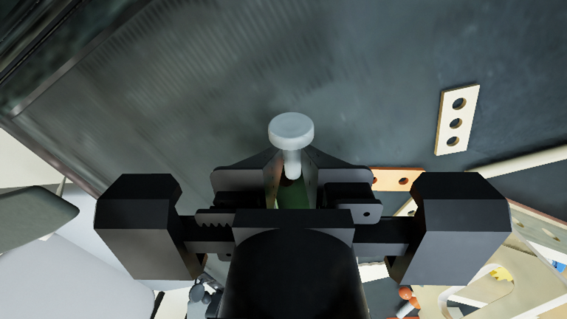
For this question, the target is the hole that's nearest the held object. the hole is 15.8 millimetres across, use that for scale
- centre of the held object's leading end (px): (293, 173)
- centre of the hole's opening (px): (285, 179)
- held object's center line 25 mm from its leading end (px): (292, 153)
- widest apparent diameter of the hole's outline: 18 px
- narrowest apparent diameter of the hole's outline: 14 px
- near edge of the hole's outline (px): (286, 186)
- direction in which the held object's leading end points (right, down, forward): [0.06, 0.69, 0.72]
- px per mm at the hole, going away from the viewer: 0.9
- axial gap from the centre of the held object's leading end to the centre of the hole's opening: 5.2 mm
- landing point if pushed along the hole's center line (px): (293, 177)
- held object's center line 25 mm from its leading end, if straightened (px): (292, 154)
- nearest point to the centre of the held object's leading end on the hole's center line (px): (285, 175)

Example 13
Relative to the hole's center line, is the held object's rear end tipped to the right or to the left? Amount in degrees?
0°

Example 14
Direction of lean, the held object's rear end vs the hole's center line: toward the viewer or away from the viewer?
away

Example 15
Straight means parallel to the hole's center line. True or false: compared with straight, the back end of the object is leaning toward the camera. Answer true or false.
false
